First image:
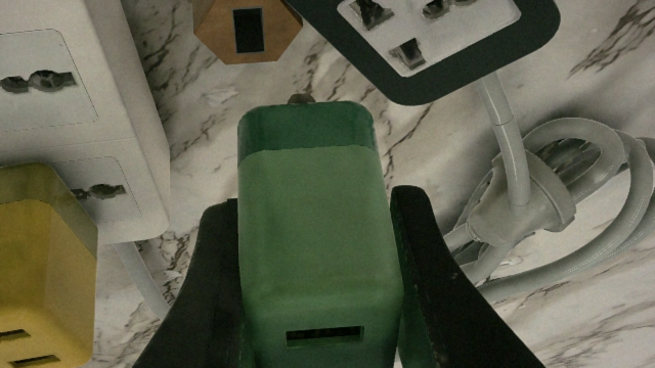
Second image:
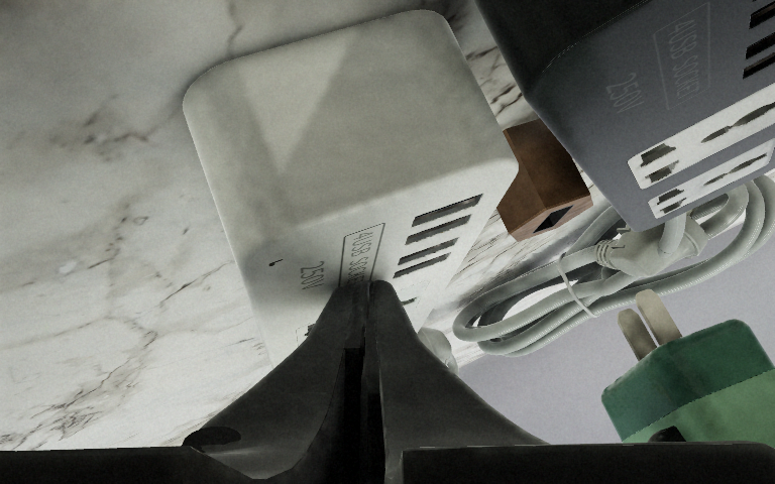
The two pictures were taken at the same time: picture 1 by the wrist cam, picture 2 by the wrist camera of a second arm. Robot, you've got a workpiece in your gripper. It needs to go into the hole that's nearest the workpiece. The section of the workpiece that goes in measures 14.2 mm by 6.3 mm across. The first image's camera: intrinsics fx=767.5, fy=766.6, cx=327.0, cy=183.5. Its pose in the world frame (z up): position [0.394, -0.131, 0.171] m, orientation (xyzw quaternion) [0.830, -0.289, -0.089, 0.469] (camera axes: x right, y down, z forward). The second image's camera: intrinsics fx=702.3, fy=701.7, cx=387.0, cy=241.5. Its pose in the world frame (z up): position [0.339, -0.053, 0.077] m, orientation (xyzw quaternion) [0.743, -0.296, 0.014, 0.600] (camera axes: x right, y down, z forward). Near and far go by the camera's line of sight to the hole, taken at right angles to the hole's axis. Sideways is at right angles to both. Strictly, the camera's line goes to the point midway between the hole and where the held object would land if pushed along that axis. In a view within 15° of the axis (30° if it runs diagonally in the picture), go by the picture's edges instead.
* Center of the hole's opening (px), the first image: (249, 31)
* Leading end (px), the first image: (301, 116)
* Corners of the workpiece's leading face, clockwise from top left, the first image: (288, 93), (312, 92), (313, 137), (290, 139)
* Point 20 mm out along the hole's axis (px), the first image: (254, 93)
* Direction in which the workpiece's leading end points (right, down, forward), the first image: [-0.09, -0.75, 0.66]
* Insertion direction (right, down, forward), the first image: [-0.12, -0.83, 0.54]
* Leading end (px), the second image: (632, 301)
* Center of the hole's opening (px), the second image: (552, 219)
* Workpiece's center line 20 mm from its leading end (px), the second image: (672, 370)
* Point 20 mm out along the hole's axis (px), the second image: (586, 286)
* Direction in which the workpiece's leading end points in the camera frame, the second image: [-0.35, -0.84, 0.41]
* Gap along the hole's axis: 28.1 mm
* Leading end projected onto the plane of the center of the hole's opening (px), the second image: (584, 208)
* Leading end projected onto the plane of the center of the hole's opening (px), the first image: (289, 27)
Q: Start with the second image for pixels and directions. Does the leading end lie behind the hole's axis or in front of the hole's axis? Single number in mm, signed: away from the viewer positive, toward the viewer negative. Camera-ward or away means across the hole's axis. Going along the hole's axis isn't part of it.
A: 4.7
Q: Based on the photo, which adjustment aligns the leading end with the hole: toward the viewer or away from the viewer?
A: Toward
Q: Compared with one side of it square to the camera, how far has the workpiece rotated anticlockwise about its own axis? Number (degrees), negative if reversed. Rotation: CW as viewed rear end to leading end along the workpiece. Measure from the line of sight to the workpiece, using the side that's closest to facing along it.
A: -31.1
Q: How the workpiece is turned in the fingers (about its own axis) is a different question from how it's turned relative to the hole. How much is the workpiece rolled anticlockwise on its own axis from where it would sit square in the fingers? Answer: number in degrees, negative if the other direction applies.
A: -1.2
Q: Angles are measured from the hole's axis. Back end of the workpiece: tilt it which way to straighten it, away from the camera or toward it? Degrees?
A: Away from the camera, 8.0°
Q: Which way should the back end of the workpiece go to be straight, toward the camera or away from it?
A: Away from the camera, by 8.0°.
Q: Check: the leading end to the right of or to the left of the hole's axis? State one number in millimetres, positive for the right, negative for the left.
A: 8.8
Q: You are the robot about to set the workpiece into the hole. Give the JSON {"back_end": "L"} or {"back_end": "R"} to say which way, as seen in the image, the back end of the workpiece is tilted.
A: {"back_end": "R"}
